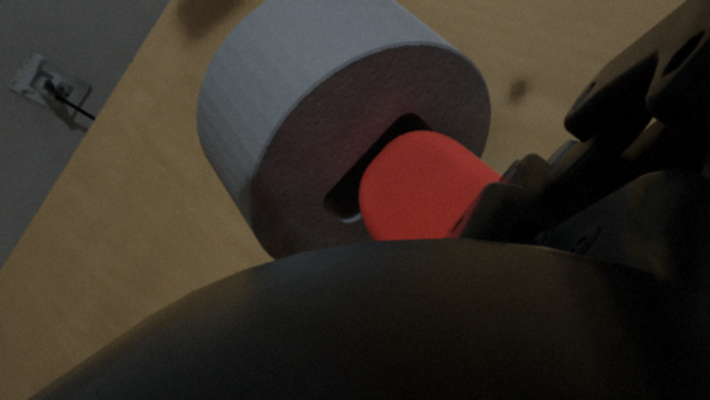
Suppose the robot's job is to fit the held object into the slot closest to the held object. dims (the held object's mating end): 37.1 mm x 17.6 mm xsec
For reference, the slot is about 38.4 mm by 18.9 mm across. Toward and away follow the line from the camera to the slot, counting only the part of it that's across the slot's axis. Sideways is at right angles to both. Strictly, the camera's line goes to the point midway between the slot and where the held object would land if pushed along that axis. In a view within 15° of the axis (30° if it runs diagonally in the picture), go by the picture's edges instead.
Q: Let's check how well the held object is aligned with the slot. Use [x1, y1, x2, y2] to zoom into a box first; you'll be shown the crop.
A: [250, 20, 520, 290]
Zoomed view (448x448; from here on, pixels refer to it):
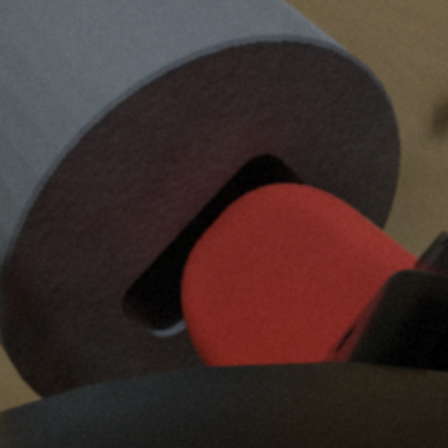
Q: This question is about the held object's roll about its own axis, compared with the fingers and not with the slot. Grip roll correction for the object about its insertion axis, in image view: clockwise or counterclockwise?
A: counterclockwise
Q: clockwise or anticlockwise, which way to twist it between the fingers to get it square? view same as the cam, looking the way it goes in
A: anticlockwise
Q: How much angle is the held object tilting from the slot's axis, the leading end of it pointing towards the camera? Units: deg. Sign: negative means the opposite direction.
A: 0
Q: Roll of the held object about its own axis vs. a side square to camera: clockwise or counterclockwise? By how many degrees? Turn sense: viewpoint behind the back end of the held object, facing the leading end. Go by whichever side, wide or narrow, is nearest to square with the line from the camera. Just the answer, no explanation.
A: Counterclockwise, 6°
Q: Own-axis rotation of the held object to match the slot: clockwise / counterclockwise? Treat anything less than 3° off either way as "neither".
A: neither
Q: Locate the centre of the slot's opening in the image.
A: (214, 248)
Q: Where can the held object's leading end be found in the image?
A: (233, 235)
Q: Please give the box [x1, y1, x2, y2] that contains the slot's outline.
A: [121, 155, 305, 336]
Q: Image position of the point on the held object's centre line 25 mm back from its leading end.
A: (314, 322)
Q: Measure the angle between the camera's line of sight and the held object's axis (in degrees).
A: 50°
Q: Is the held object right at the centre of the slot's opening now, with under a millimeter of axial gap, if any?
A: Yes
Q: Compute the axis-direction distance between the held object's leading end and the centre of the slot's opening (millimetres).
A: 0.5 mm
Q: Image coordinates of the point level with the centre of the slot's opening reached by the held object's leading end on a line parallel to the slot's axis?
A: (232, 234)
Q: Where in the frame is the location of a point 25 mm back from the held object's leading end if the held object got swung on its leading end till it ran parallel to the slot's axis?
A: (313, 322)
